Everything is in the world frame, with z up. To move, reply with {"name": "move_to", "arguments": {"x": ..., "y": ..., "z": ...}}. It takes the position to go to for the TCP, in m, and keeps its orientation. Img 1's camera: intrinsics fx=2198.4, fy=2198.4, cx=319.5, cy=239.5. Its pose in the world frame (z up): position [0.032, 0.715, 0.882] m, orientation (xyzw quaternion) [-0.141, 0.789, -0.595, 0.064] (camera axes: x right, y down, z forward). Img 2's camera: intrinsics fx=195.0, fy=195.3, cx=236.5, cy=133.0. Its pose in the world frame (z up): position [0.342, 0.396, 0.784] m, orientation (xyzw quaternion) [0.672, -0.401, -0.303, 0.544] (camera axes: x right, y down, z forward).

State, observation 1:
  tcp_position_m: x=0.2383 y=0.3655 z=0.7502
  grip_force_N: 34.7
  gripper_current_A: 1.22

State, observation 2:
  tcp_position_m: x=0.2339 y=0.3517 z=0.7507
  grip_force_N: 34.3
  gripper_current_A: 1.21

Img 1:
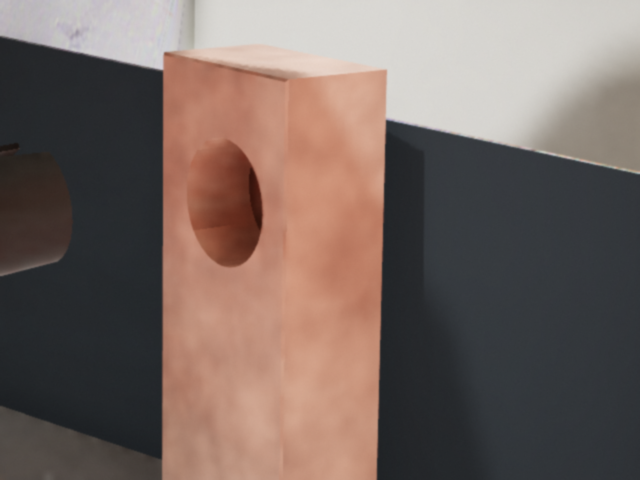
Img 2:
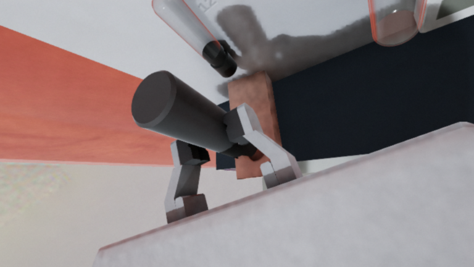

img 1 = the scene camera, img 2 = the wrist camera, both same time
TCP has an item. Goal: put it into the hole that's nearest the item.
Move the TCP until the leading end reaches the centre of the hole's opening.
{"name": "move_to", "arguments": {"x": 0.2038, "y": 0.3218, "z": 0.7476}}
